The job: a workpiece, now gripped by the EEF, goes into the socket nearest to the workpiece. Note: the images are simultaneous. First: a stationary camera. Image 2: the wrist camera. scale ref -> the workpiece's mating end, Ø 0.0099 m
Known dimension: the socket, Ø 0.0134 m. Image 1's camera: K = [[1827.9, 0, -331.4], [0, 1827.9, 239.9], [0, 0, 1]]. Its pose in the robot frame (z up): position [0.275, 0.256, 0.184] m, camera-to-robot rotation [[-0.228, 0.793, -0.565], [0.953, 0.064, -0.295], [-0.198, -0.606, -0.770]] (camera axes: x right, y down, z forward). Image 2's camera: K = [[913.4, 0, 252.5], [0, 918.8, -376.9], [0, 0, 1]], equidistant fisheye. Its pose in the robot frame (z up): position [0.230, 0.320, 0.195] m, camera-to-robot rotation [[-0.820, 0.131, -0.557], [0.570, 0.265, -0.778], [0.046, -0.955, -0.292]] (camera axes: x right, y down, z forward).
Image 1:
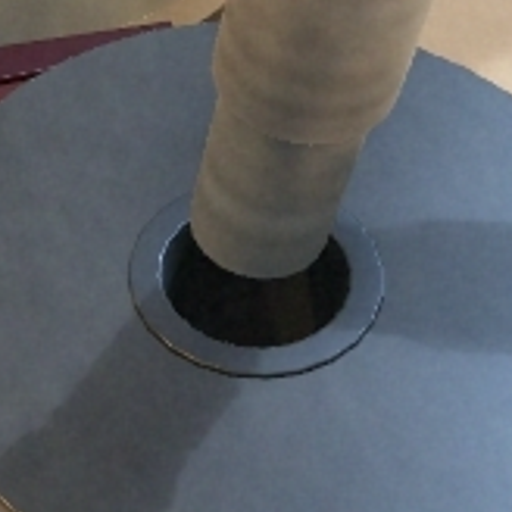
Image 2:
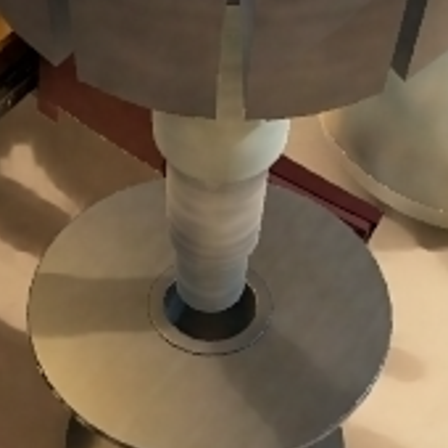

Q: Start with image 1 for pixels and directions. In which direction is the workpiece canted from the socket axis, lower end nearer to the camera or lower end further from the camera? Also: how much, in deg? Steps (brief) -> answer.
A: If it were straight, the workpiece would be seen about 38° from end-on
It's seen about 35° from end-on
Its back end leans 38 - 35 = 3° nearer to the camera, so its lower end points further from the camera
=> further, 3°
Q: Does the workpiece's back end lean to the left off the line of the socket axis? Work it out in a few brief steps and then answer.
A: Lower end at (256, 229)
20 mm back along its center line: (307, 62)
If it were straight, that would be at (271, 44)
The difference has a component of 38.1 px to the right
At about 15.98 px/mm, that's 38.1 / 15.98 = 2.4 mm
Its back end leans asin(2.4 / 20) = 7° that way, so its lower end points to the left
=> no
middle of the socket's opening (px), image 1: (254, 272)
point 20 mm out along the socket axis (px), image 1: (268, 100)
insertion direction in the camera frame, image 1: [0.20, 0.61, 0.77]
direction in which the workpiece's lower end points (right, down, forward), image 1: [0.10, 0.54, 0.83]
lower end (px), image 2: (209, 285)
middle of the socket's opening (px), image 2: (210, 303)
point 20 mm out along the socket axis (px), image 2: (212, 233)
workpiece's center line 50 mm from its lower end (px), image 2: (222, 101)
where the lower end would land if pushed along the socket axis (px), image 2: (209, 303)
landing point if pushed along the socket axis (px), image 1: (252, 273)
